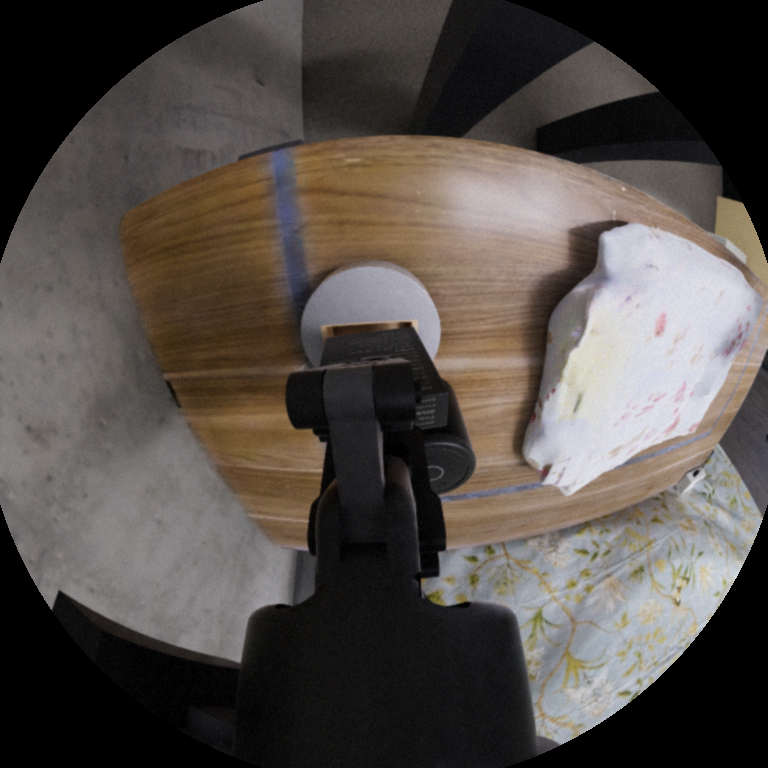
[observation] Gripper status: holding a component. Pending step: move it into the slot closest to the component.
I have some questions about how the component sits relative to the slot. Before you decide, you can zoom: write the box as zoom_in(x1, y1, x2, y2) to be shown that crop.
zoom_in(300, 250, 460, 410)
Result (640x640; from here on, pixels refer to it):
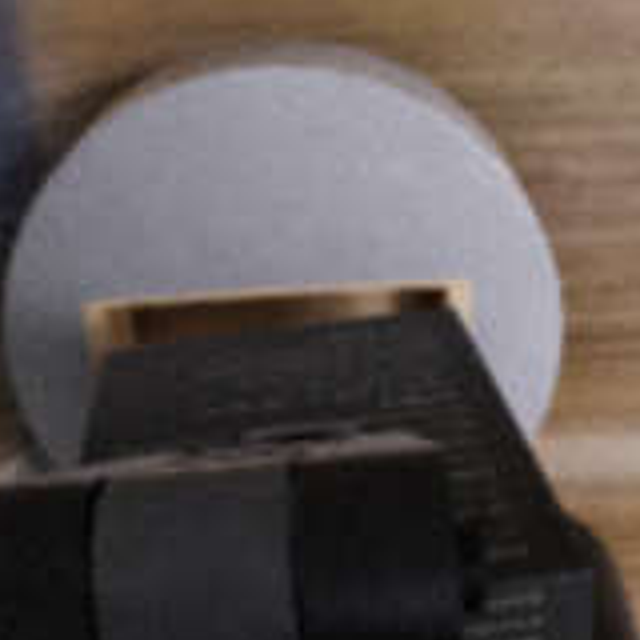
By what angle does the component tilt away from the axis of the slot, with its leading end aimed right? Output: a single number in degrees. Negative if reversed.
-5
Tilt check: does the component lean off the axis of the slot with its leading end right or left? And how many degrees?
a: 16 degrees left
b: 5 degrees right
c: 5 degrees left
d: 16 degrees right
c
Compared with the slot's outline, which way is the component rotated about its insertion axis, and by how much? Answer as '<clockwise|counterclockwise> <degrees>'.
counterclockwise 2
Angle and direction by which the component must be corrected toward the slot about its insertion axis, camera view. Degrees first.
2° clockwise
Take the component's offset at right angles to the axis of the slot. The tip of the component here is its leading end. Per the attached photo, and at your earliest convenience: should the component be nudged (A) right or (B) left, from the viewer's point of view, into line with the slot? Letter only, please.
B
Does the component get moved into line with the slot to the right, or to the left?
left
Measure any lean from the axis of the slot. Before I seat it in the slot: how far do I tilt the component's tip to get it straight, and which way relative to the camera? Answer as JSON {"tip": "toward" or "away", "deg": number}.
{"tip": "toward", "deg": 3}
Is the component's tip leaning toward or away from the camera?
It's leaning away from the camera.
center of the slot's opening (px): (279, 348)
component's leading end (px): (284, 378)
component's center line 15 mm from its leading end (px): (289, 411)
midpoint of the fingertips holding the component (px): (319, 571)
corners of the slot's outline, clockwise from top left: (104, 307), (449, 286), (450, 391), (121, 409)
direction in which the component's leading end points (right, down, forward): [-0.10, -0.54, 0.84]
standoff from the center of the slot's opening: 14.4 mm
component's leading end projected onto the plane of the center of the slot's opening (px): (287, 347)
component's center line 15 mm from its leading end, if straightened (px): (281, 414)
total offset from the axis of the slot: 1.7 mm
